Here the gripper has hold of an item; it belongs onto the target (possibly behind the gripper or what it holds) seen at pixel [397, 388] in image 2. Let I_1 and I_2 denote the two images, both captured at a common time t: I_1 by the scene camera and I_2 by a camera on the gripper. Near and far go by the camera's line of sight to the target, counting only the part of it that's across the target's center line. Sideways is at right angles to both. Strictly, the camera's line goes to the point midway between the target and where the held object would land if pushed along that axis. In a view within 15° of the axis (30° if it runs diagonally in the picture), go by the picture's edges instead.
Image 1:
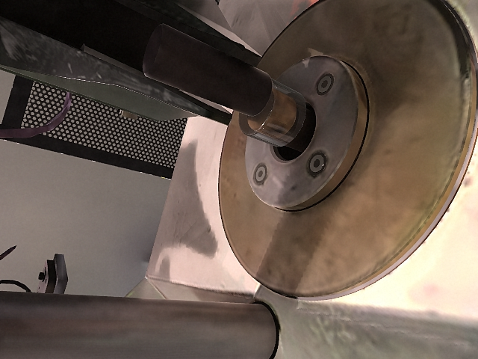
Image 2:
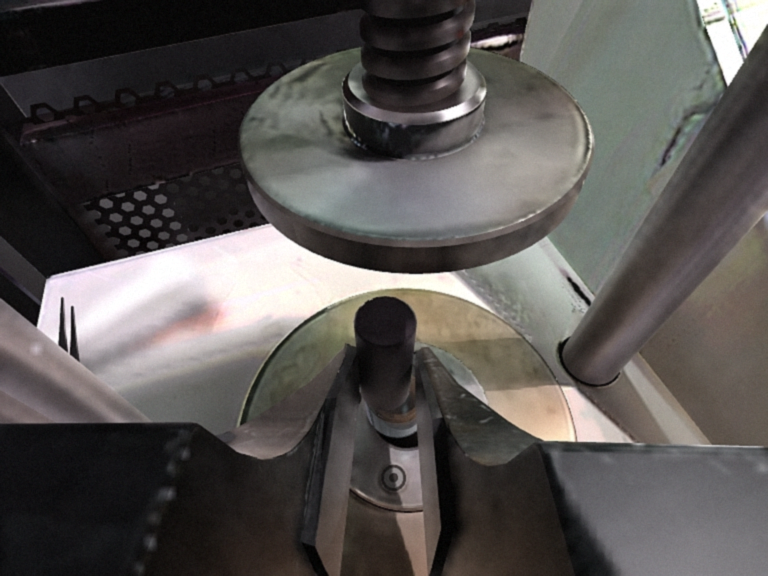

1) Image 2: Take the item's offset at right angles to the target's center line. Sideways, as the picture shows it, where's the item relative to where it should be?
Too far left
